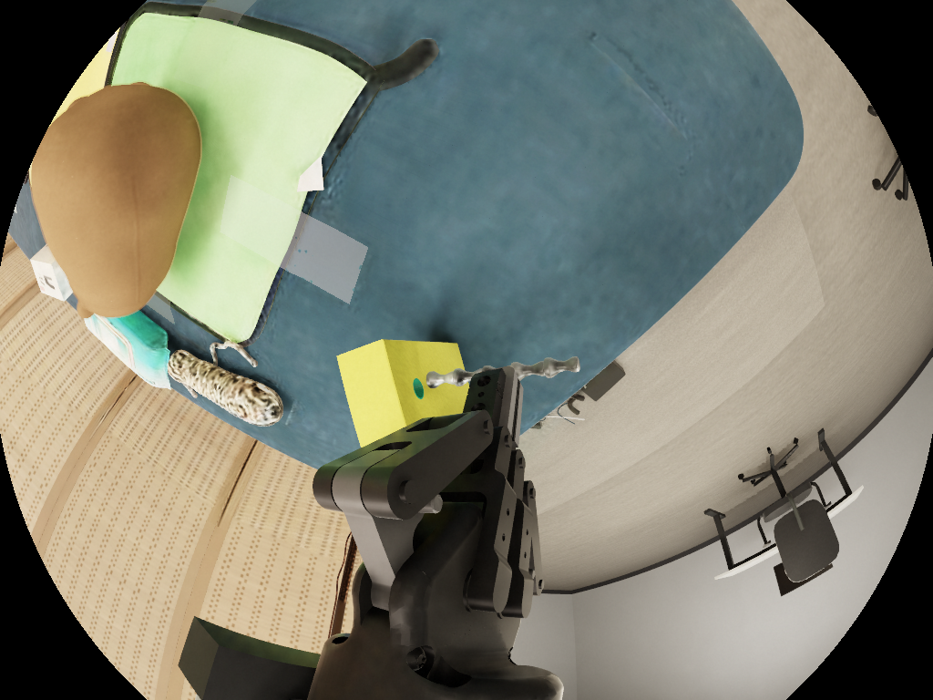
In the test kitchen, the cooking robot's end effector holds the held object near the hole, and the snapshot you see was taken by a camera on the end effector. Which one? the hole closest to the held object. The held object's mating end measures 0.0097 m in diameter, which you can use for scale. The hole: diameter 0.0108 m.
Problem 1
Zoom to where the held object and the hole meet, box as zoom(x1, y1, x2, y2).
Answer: zoom(390, 310, 490, 410)
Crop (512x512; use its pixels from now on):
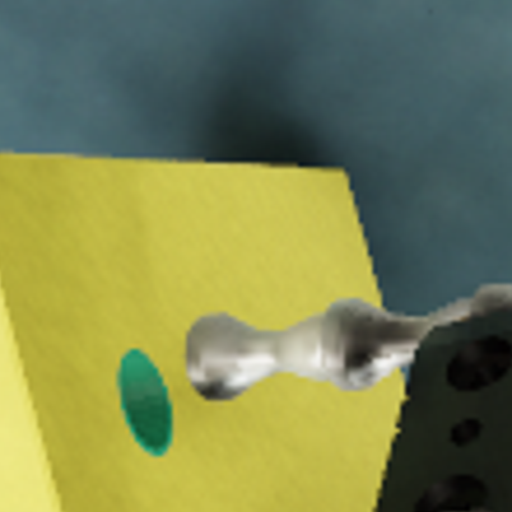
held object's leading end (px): (207, 358)
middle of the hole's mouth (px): (146, 402)
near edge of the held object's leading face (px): (182, 363)
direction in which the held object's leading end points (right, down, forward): [-0.87, 0.13, 0.48]
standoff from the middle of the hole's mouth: 7 mm
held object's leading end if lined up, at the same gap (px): (204, 386)
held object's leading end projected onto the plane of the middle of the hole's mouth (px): (150, 374)
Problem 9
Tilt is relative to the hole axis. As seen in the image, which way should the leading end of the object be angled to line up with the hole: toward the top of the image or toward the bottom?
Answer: bottom
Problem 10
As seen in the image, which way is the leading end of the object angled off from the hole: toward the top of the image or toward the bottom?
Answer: top
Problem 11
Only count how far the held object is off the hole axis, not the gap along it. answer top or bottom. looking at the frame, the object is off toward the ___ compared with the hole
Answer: top
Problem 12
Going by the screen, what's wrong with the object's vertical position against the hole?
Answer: It's high
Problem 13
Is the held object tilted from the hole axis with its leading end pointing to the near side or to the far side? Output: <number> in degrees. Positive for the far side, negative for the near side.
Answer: 12
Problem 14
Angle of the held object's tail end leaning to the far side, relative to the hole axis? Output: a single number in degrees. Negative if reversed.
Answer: -12
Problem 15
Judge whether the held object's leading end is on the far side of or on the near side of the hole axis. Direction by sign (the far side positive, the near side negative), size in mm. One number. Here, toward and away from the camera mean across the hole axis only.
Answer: 3
